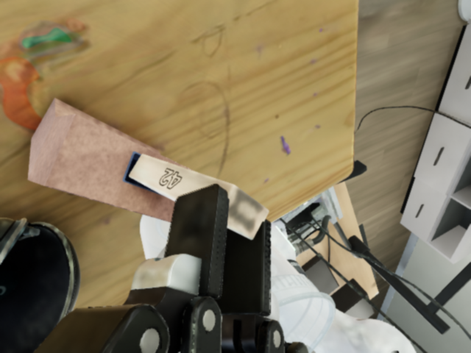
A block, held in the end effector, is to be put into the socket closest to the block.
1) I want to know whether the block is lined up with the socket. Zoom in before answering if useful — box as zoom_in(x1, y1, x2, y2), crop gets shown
zoom_in(70, 80, 280, 290)
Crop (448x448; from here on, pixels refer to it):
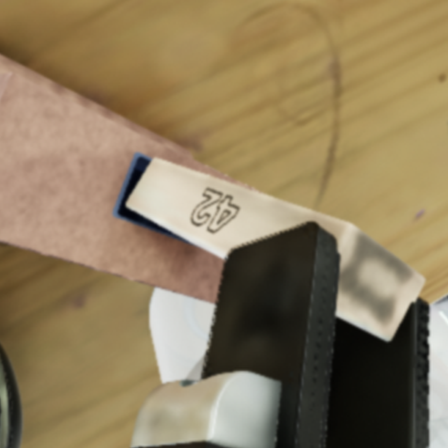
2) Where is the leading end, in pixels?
(177,203)
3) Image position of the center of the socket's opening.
(171,202)
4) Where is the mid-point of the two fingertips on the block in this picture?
(333,275)
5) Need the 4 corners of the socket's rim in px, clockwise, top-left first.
(138,155), (220,192), (201,245), (116,214)
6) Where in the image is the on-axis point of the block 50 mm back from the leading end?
(291,252)
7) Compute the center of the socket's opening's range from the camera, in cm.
17.6 cm
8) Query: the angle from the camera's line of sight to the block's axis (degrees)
30 degrees
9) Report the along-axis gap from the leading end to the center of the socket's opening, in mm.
2.3 mm
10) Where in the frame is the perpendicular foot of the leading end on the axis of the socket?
(176,203)
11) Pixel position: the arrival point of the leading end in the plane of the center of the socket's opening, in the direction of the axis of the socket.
(172,202)
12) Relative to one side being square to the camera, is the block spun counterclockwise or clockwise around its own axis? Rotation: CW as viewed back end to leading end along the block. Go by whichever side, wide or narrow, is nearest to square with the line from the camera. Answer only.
Clockwise
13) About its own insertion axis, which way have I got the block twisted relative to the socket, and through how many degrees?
Clockwise, through 8 degrees.
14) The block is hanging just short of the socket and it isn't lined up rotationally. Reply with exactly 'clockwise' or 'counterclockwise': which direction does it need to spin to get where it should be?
counterclockwise
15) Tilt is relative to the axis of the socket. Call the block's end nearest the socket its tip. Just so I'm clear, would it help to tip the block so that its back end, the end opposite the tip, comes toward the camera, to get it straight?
No
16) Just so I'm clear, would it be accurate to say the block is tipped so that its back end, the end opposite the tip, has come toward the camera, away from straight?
Yes
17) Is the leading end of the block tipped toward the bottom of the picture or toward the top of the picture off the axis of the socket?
Up
